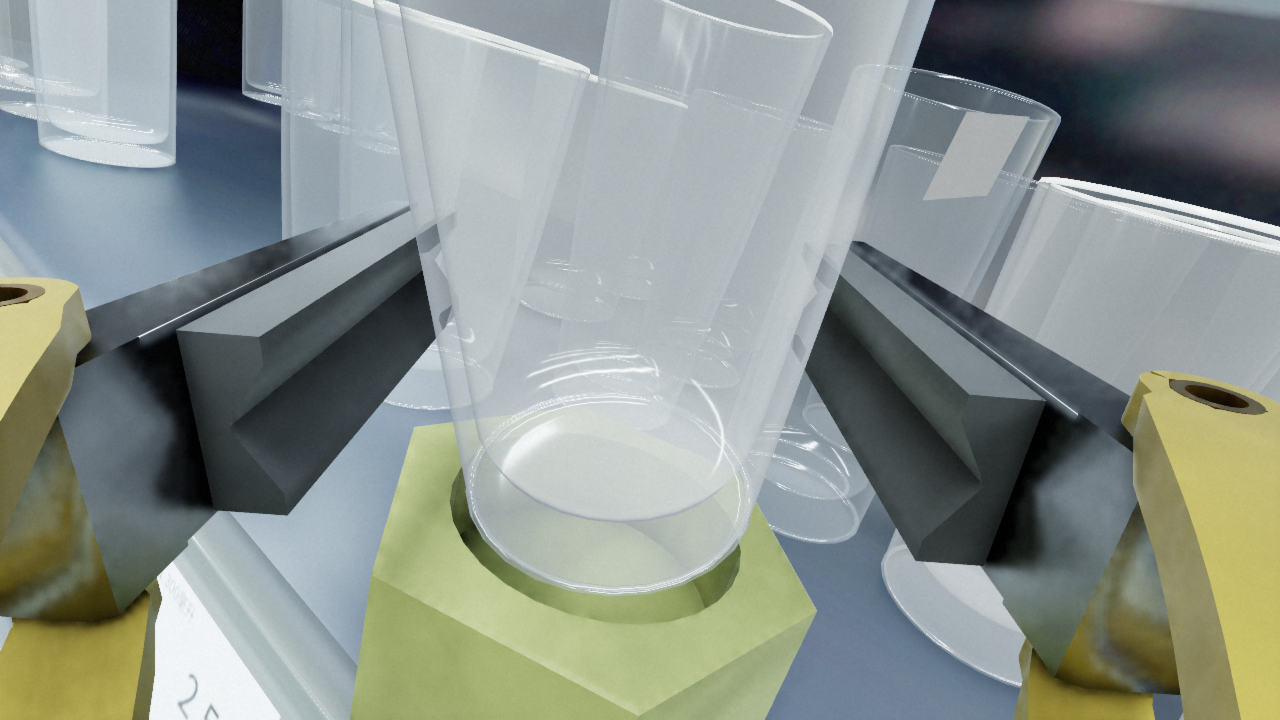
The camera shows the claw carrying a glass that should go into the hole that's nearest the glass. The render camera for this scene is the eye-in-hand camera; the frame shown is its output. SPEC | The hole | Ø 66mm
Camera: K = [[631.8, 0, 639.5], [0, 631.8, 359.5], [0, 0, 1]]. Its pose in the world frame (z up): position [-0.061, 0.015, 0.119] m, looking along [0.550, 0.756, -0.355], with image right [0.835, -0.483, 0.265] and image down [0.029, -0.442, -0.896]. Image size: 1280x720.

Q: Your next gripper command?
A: Tilt the glass's rear end 9° right and 12° to the far side, pivoting on its leading end. Shift the glass 0.6 mm left. Then slide it straight in.
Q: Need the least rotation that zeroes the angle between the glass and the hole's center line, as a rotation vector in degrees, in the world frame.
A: [-4, 15, 0]
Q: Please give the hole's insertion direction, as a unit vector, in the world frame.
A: [0.00, 0.00, -1.00]
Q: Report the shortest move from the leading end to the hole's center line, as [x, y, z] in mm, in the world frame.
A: [-0.3, 0.6, 0.0]
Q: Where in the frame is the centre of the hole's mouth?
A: x=600, y=509
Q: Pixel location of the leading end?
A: x=611, y=481
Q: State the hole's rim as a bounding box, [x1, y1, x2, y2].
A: [449, 432, 739, 624]
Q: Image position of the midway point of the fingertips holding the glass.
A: x=628, y=266
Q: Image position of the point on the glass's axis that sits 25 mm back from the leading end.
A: x=619, y=390
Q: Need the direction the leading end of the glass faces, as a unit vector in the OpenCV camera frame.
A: [-0.08, 0.84, 0.54]
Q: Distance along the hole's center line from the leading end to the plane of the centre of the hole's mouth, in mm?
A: 8.1 mm
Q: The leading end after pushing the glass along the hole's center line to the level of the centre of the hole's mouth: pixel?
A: x=602, y=511
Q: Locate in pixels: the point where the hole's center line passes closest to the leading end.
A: x=609, y=480
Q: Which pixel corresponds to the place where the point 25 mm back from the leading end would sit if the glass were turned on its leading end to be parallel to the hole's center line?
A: x=641, y=381
